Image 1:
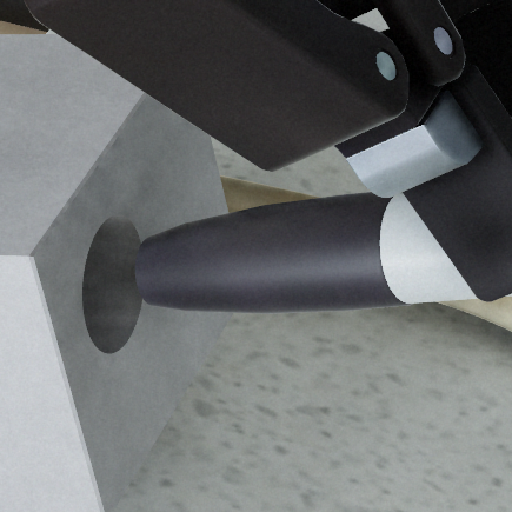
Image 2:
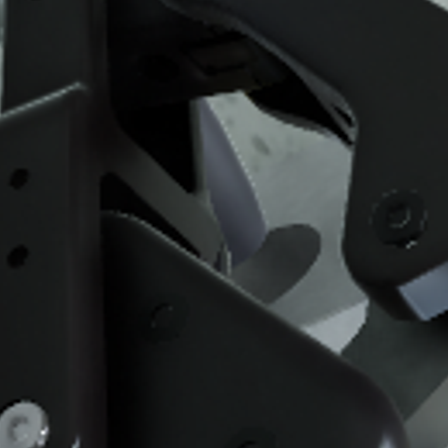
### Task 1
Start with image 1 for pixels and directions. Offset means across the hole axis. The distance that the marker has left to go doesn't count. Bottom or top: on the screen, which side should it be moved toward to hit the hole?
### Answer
bottom

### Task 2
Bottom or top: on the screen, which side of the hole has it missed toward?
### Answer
top

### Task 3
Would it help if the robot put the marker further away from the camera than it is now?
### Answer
Yes

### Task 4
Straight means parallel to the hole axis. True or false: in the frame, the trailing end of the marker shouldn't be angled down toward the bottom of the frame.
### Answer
False

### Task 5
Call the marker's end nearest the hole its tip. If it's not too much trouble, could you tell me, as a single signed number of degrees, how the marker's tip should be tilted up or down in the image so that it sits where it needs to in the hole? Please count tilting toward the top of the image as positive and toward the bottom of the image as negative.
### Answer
+6°

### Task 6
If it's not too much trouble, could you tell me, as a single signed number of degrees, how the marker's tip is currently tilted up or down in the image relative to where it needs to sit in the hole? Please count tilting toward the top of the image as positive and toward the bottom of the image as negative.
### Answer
-6°

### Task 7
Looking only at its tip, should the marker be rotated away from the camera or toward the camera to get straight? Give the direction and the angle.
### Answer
Toward the camera, 6°

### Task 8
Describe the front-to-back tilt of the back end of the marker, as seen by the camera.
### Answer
Leaning toward the camera
